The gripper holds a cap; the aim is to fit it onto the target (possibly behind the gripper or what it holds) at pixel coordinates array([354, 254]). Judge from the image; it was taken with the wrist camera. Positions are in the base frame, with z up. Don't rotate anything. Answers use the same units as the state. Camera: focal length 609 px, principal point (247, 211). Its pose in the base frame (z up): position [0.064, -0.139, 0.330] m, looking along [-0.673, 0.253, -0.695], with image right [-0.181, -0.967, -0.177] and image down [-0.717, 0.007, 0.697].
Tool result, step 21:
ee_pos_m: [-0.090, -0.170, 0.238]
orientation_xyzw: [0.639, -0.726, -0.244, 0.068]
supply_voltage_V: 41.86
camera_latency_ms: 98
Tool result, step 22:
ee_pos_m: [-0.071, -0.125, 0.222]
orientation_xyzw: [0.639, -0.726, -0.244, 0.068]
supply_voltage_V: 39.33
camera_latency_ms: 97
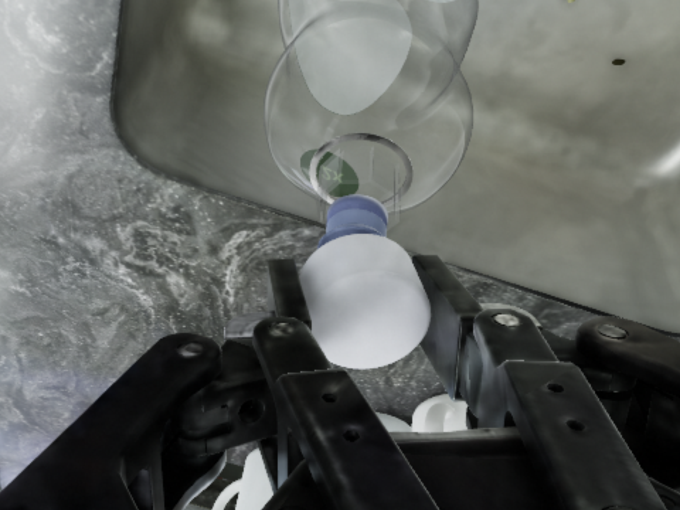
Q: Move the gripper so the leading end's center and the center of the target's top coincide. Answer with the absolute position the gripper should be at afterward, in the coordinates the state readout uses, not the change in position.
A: [-0.067, -0.125, 0.216]
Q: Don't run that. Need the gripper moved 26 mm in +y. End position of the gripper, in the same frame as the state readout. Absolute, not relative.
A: [-0.071, -0.099, 0.222]
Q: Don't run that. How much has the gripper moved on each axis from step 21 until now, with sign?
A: [0.019, 0.045, -0.016]
